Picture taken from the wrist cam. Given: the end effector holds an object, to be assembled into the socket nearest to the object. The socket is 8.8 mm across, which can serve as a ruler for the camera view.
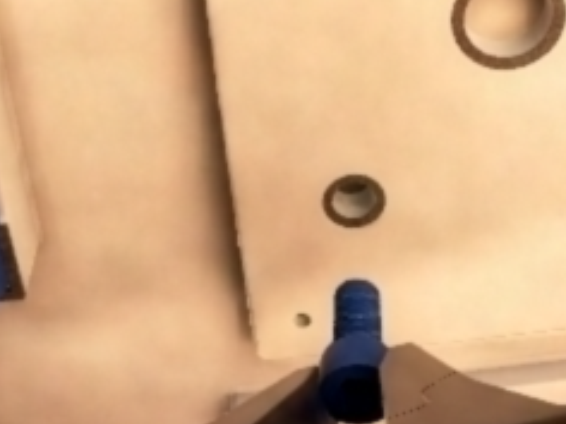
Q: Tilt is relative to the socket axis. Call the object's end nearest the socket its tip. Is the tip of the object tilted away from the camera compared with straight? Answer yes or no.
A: yes
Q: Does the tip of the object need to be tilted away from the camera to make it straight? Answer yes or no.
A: no
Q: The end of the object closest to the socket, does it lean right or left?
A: It leans right.
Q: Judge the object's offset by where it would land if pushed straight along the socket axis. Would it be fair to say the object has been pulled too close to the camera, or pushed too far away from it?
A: pulled
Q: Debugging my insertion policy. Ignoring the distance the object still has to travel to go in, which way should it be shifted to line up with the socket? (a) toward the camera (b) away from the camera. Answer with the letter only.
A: b
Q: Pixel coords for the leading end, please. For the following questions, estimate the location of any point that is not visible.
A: x=356, y=295
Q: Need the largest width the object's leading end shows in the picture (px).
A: 46 px
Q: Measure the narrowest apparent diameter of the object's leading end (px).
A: 38 px
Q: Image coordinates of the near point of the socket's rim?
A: x=352, y=182
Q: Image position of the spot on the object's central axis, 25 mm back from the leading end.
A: x=357, y=384
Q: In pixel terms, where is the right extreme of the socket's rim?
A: x=376, y=199
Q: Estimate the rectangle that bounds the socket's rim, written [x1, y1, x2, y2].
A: [332, 182, 376, 219]
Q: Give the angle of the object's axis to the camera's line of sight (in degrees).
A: 34°
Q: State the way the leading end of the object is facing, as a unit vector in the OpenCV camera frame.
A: [-0.05, -0.40, 0.91]
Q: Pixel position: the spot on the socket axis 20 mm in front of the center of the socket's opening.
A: x=361, y=259
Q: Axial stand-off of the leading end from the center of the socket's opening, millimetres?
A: 34 mm
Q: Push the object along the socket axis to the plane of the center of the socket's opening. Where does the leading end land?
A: x=345, y=192
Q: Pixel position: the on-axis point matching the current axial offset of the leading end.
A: x=366, y=305
